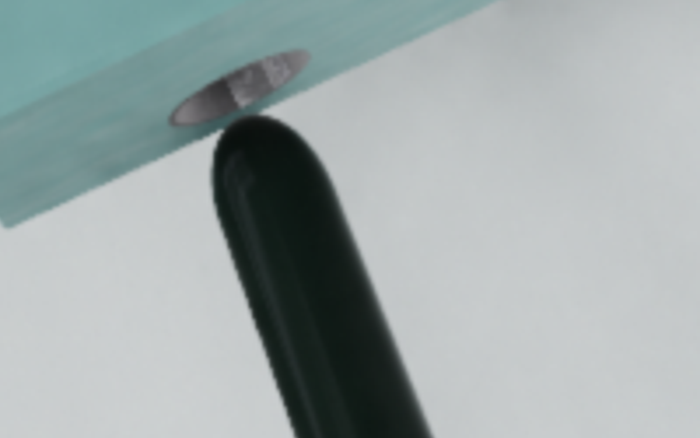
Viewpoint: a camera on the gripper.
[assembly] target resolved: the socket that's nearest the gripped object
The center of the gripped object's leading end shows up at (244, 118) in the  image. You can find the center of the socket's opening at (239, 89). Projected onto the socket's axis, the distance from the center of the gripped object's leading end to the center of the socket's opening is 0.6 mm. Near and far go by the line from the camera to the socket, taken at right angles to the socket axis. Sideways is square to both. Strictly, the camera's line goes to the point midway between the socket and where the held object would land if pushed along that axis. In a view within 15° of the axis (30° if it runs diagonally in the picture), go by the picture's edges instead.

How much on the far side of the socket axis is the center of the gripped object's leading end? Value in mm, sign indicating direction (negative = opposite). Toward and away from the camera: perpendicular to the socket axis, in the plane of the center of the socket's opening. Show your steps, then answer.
Leading end at (244, 118), socket at (239, 89)
Gap along the axis ≈ 0.6 mm
Pushed straight in, it lands at (239, 110)
Its miss has a component of 18.6 px away from the camera
Scale that way ≈ 3.72 px/mm
Offset = 18.6 / 3.72 = 5.0 mm
=> 5.0
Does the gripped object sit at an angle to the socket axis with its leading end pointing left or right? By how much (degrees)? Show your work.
Leading end at (244, 118)
10 mm back along its center line: (297, 258)
If it were straight, that would be at (318, 259)
The difference has a component of 18.8 px left
At about 16.22 px/mm, that's 18.8 / 16.22 = 1.2 mm
Its back end leans asin(1.2 / 10) = 7° that way, so its leading end points right
=> Right, 7 deg
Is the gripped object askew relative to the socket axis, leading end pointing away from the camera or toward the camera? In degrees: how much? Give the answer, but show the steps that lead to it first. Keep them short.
If it were straight, the gripped object would be seen about 77° from end-on
It's seen about 65° from end-on
Its back end leans 77 - 65 = 12° toward the camera, so its leading end points away from the camera
=> Away, 12 deg
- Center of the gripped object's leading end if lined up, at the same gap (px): (244, 98)
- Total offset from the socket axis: 5.0 mm
